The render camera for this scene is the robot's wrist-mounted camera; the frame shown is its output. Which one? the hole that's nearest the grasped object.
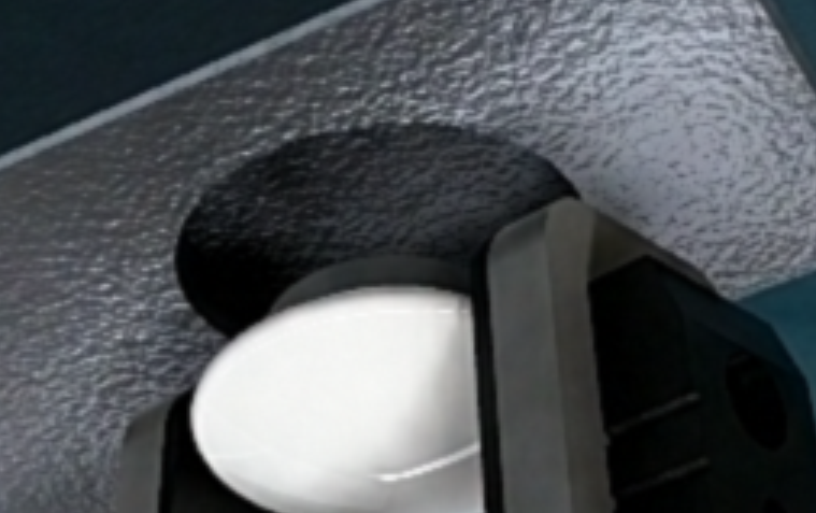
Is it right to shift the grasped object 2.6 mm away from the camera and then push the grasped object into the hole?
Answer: No. Tilt the grasped object's back end 3 degrees right and 3 degrees away from the camera, pivoting on its leading end. Then make that move, and push it straight in.
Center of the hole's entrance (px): (384, 255)
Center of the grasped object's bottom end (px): (392, 335)
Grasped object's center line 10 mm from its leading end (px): (393, 453)
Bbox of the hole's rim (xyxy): [174, 122, 588, 367]
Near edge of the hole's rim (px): (373, 124)
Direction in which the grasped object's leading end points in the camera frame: [-0.06, -0.66, 0.75]
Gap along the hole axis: 9.1 mm
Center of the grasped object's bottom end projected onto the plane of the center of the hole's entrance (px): (383, 236)
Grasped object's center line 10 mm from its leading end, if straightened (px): (402, 457)
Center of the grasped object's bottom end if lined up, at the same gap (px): (393, 354)
